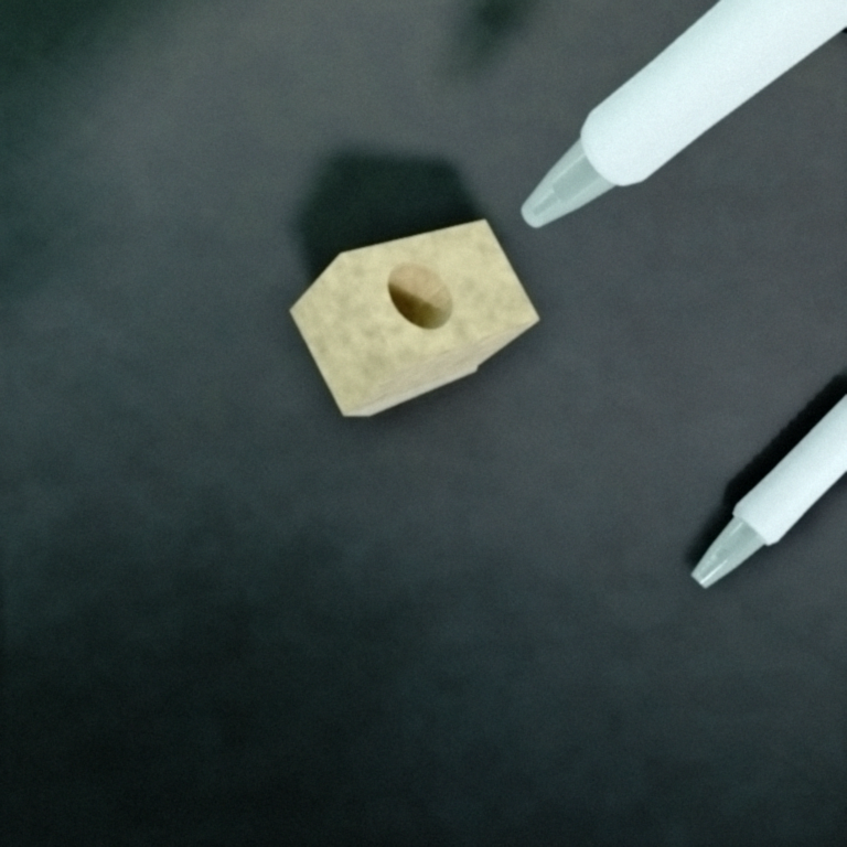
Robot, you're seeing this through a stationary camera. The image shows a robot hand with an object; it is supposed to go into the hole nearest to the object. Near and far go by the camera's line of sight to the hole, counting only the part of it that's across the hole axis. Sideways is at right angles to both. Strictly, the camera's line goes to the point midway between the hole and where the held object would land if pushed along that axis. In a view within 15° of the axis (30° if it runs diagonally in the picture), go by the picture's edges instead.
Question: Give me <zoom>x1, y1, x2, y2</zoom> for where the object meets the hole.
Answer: <zoom>280, 0, 790, 510</zoom>
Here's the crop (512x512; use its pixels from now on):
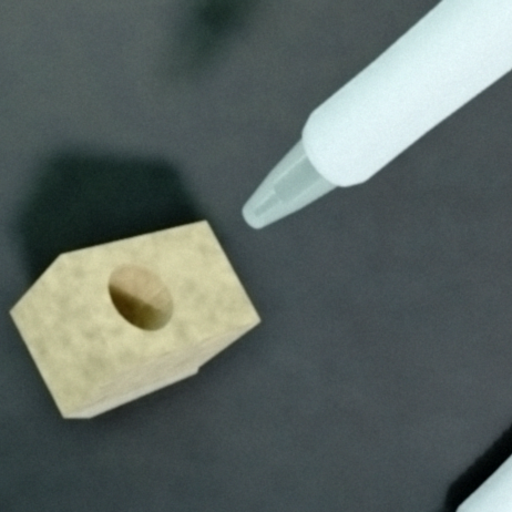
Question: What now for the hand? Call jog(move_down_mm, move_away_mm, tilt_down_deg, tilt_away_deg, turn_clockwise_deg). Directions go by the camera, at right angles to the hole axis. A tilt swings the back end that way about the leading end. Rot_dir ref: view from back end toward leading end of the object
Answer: jog(-2.5, 0.5, -2, 0, 0)
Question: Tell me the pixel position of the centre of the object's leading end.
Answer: (253, 216)
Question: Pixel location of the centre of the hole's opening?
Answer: (141, 296)
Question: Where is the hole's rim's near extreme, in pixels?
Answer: (120, 315)
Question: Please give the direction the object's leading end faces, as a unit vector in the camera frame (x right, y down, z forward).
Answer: [-0.55, 0.35, 0.76]
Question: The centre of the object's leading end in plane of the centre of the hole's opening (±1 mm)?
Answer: no
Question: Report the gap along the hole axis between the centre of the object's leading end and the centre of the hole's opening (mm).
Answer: 30.5 mm
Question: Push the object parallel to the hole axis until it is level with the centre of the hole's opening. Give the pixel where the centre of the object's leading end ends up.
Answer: (149, 308)
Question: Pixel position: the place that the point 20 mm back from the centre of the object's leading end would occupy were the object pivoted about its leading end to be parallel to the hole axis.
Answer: (342, 137)
